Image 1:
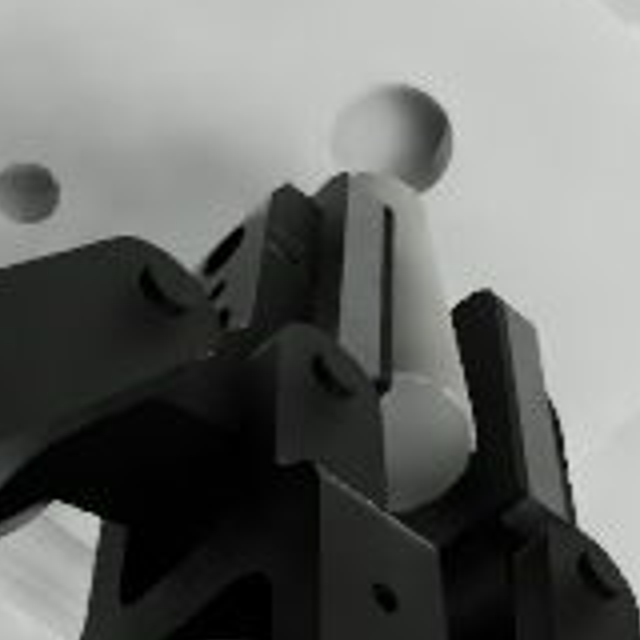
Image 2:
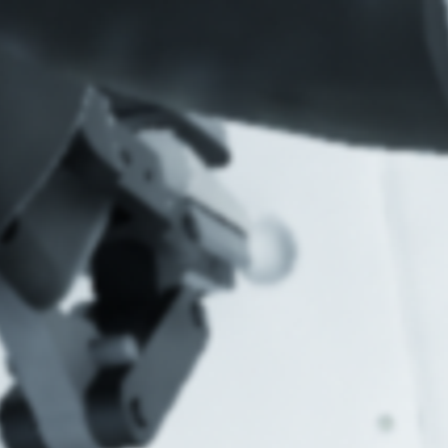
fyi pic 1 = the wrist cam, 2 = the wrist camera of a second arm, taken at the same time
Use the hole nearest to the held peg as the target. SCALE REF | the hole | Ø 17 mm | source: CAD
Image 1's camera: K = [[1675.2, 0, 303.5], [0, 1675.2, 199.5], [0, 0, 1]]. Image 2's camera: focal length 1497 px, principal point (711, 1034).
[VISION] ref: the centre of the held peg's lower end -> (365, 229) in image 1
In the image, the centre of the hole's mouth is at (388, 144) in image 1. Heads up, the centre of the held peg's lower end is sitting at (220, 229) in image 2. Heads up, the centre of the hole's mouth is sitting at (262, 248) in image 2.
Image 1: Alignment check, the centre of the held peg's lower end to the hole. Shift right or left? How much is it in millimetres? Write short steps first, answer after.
Leading end at (365, 229), hole at (388, 144)
Gap along the axis ≈ 18.3 mm
Pushed straight in, it lands at (355, 171)
Its miss has a component of 38.2 px left
Scale that way ≈ 7.45 px/mm
Offset = 38.2 / 7.45 = 5.1 mm
So: Right, 5.1 mm
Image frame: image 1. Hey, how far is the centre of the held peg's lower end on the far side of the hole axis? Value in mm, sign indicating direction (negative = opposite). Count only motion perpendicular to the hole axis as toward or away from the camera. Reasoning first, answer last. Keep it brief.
Image 1: leading end at (365, 229), hole at (388, 144)
Image 2: leading end at (220, 229), hole at (262, 248)
Let g be the gap along the axis, d the offset away from image 1's camera, and s the offset to the right in image 1
s ≈ -5.1 mm
In image 1 it looks 9.6 mm out along the axis: 0.39 g + 0.92 d + 0.03 s = 9.6
In image 2 it looks -4.1 mm across the axis (right is positive): -0.96 d + 0.28 s = -4.1
Solving: g = 18.4 mm, d = 2.8 mm
So: 2.8
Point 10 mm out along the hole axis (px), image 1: (395, 174)
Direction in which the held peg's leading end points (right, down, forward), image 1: [-0.03, -0.42, 0.91]
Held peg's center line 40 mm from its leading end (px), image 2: (169, 181)
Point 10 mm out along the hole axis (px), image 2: (252, 238)
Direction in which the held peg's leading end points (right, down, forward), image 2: [-0.04, -0.25, 0.97]
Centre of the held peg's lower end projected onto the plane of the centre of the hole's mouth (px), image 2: (239, 247)
